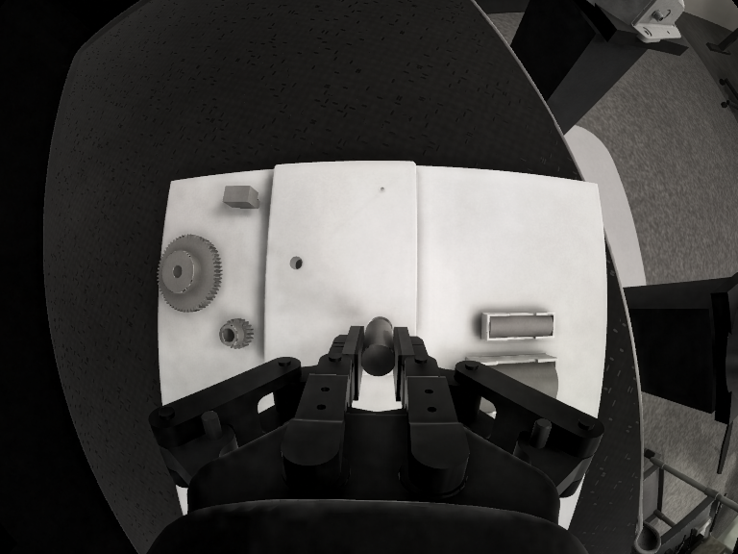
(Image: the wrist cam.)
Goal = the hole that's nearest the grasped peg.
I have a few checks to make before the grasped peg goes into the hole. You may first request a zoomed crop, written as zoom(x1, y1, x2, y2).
zoom(330, 290, 430, 390)
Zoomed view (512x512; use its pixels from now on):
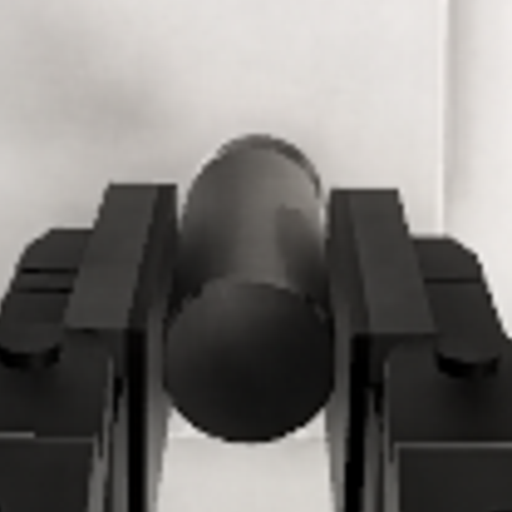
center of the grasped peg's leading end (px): [252, 214]
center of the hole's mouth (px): [256, 200]
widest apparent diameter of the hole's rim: 131 px
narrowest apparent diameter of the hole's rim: 129 px
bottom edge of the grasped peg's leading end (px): [252, 279]
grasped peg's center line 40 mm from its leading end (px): [249, 327]
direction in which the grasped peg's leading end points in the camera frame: [0.04, -0.09, 0.99]
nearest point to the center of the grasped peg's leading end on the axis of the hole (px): [252, 215]
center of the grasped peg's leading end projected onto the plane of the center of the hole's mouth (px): [256, 199]
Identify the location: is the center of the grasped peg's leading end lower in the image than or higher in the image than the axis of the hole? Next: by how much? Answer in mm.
higher, 0.1 mm
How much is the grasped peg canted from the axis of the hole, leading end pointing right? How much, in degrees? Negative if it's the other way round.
-1.2
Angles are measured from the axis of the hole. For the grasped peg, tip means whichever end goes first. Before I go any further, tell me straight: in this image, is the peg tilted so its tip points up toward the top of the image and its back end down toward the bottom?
Yes
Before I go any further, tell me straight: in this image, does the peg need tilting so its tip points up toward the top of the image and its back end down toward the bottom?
No
